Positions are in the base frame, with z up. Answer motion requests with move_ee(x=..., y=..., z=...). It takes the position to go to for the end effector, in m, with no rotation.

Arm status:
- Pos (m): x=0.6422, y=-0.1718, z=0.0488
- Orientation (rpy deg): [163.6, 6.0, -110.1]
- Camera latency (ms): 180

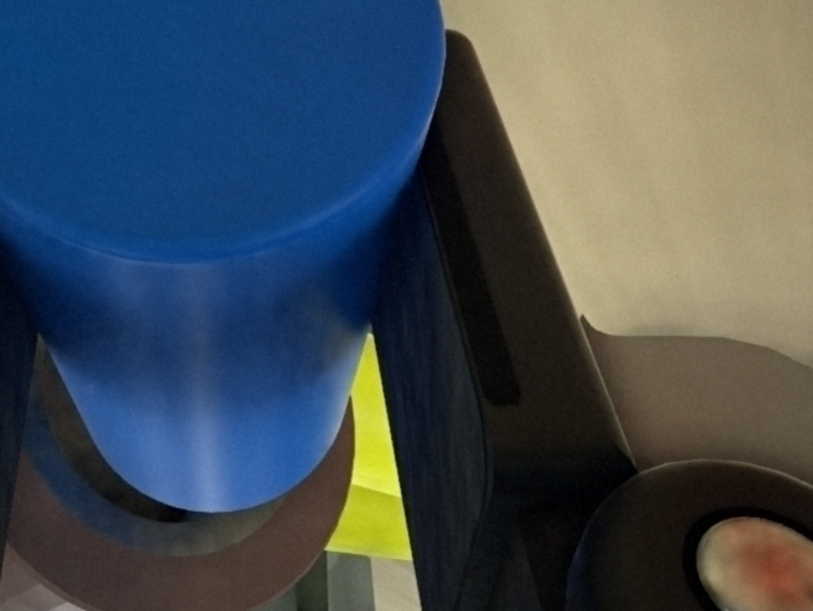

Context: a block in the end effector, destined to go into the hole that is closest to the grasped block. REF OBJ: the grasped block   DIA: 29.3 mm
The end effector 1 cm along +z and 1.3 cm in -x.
move_ee(x=0.6292, y=-0.1718, z=0.0588)
